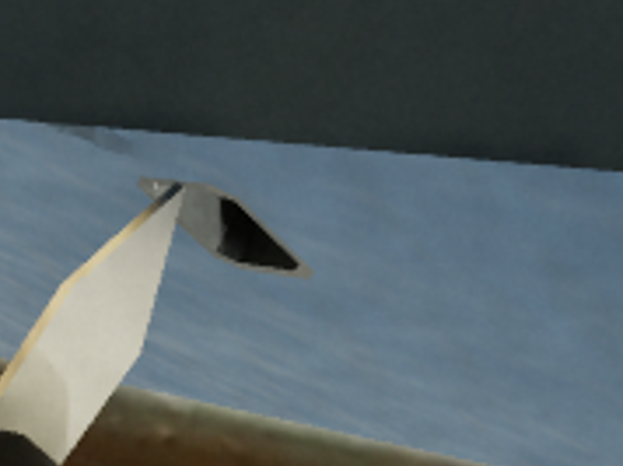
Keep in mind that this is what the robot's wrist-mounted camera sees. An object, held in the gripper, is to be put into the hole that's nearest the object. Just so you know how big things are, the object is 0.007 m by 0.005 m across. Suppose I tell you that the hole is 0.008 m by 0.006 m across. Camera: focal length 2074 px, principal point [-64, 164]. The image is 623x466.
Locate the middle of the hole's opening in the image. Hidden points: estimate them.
[225, 228]
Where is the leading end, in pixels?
[181, 185]
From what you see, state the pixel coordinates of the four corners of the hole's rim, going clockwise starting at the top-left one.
[142, 183], [226, 193], [308, 273], [224, 260]
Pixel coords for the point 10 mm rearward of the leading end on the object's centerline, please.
[75, 347]
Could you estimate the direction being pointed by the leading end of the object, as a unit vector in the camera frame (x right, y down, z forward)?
[0.55, -0.80, 0.25]
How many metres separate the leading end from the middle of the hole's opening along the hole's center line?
0.001 m
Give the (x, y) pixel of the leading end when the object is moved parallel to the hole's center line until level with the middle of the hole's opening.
[189, 169]
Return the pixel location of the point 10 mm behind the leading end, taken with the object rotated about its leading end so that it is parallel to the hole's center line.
[96, 357]
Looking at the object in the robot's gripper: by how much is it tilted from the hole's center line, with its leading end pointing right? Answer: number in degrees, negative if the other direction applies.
6
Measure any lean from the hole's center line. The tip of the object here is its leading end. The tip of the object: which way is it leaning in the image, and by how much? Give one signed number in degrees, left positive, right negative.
-6°
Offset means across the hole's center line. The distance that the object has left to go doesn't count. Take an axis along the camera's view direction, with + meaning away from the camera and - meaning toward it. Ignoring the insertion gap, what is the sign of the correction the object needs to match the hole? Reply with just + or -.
+
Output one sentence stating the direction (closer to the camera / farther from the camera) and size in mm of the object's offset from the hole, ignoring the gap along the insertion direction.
The object is 6 mm closer to the camera.
